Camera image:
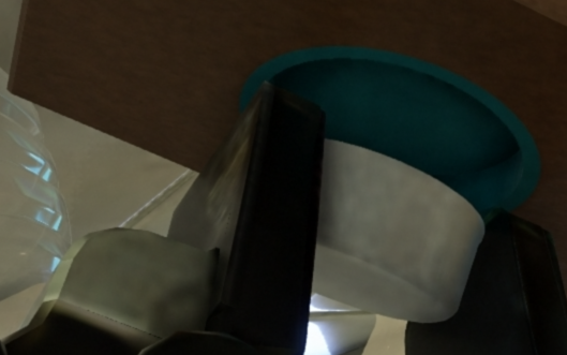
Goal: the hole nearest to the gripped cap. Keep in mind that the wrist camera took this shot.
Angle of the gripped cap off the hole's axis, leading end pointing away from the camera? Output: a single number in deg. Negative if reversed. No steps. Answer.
-11
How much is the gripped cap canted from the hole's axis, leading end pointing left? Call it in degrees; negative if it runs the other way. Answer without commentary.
-4
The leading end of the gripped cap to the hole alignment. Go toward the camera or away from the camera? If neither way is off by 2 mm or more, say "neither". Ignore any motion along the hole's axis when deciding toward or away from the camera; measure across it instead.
toward
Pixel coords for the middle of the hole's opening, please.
[387, 144]
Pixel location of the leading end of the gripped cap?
[371, 191]
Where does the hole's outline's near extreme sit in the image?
[410, 65]
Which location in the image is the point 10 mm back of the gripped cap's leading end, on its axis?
[341, 272]
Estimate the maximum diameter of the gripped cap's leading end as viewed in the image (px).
237 px
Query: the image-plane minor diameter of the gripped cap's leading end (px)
73 px
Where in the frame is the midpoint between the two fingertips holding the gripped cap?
[365, 214]
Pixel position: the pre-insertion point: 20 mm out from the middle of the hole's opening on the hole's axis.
[341, 301]
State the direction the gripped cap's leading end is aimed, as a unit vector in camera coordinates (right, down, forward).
[0.32, -0.82, 0.47]
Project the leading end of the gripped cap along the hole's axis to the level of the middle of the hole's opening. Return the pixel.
[382, 157]
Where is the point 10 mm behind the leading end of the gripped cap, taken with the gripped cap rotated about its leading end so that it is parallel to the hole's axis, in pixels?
[349, 268]
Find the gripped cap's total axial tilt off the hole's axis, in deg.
12°
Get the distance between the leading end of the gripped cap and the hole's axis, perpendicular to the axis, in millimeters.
3 mm
